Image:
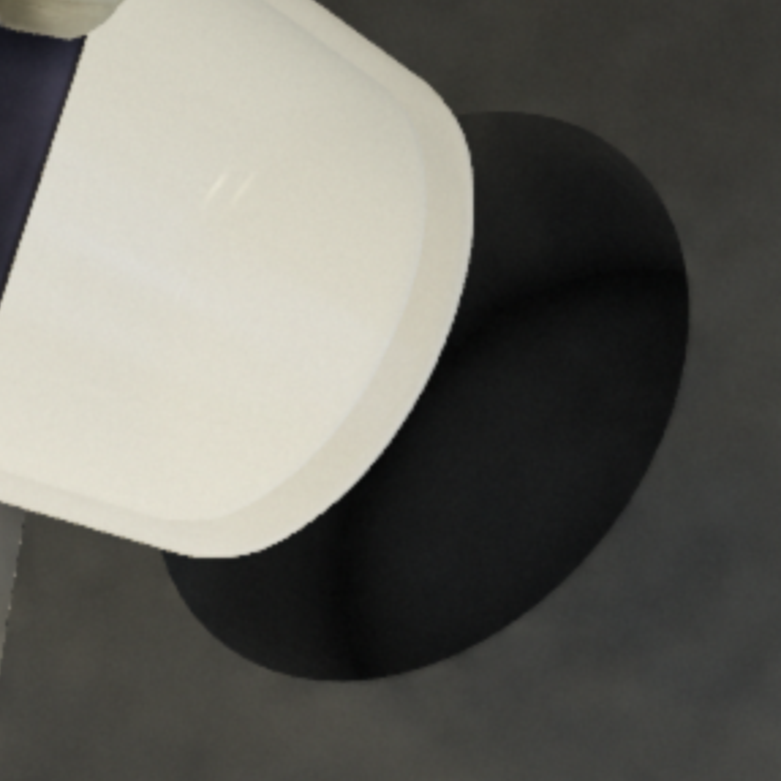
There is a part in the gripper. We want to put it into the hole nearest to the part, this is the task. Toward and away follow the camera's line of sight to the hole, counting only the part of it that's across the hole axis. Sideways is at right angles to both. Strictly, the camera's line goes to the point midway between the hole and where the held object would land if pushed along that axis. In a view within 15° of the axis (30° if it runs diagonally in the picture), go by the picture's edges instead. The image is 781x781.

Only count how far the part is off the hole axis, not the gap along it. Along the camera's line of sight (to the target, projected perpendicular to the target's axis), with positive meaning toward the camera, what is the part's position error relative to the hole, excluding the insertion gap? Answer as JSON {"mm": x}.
{"mm": -4.1}
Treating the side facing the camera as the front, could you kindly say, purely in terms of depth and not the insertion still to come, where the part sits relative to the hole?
Behind it
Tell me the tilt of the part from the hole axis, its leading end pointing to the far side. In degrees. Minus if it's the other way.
-14
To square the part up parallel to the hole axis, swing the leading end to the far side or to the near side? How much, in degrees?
Far side, 14°
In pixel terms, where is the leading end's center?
(318, 322)
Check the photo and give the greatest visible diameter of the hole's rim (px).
631 px
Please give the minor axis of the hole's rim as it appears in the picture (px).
460 px
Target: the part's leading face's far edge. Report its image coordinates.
(230, 238)
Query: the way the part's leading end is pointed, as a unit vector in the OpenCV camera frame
[0.68, 0.40, 0.61]
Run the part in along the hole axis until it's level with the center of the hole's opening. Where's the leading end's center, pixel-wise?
(367, 361)
